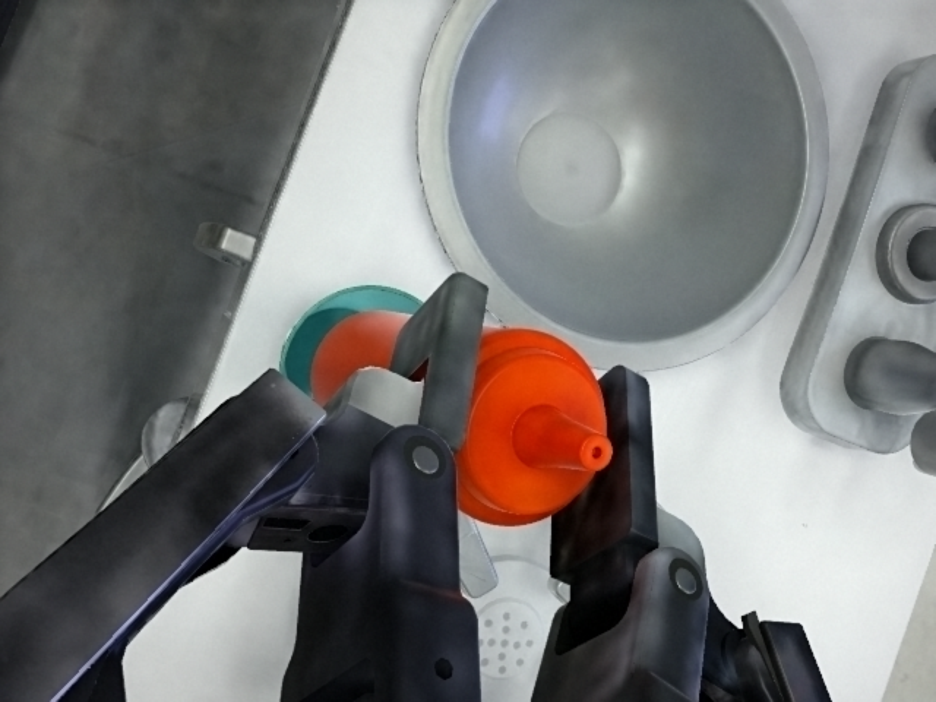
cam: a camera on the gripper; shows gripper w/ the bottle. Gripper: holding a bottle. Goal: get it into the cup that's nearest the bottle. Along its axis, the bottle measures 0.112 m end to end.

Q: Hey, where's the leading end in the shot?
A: [375, 376]

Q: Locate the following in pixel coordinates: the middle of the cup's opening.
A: [371, 376]

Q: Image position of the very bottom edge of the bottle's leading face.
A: [375, 442]

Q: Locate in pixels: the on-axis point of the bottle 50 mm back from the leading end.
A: [445, 401]

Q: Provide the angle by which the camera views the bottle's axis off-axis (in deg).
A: 18 degrees

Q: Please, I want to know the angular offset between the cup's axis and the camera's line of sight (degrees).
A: 11 degrees

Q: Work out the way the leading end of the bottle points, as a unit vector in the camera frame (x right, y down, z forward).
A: [-0.39, -0.08, 0.92]

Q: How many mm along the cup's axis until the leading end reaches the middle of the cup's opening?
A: Can't tell exactly from nearly end-on: roughly 0 to 20 mm. A look from the side would help.

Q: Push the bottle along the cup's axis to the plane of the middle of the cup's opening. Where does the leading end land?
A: [372, 375]

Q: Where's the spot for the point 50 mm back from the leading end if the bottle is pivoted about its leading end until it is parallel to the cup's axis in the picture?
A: [418, 397]

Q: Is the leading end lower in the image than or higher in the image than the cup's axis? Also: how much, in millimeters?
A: higher, 0.4 mm

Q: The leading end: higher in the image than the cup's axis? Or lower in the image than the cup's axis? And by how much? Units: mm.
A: higher, 0.4 mm

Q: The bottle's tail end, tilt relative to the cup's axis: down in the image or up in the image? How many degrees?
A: down, 1 degree

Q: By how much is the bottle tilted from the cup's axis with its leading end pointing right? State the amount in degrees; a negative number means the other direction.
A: -7
